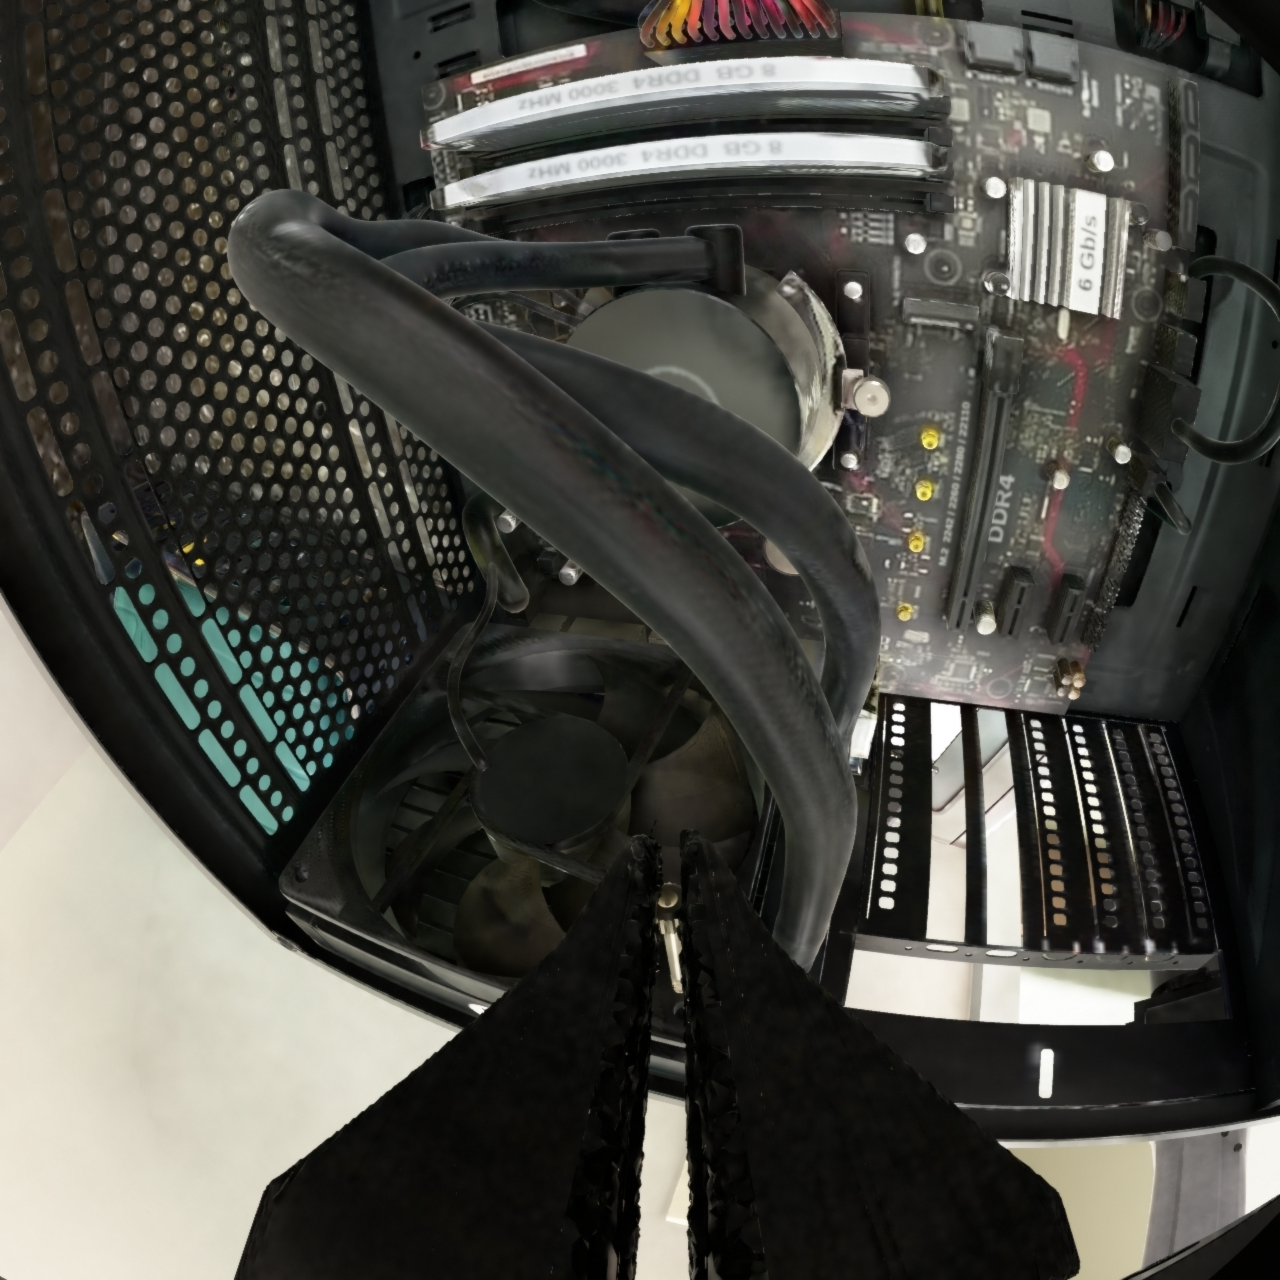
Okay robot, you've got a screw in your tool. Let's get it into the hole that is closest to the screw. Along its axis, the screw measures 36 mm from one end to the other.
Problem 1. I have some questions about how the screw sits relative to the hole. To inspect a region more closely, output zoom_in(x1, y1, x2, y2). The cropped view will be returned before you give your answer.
zoom_in(620, 910, 740, 1030)
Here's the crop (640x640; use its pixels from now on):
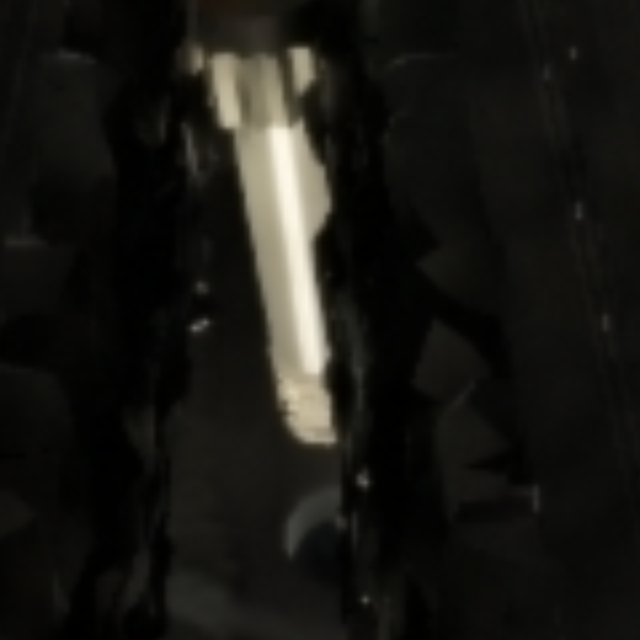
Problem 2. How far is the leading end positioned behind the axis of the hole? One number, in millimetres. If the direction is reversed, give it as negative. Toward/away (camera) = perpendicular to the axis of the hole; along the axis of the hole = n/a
+5.1
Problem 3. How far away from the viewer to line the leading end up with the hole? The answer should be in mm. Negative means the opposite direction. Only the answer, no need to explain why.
-5.1
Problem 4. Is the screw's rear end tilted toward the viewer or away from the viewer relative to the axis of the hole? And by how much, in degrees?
away, 4 degrees
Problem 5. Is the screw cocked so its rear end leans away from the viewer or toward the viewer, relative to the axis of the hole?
away
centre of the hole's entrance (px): (342,535)
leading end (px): (326,409)
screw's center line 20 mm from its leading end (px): (289,179)
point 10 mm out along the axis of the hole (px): (331,454)
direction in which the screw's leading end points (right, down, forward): [0.11, 0.82, 0.56]
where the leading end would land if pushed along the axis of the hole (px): (327,419)
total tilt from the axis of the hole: 4 degrees
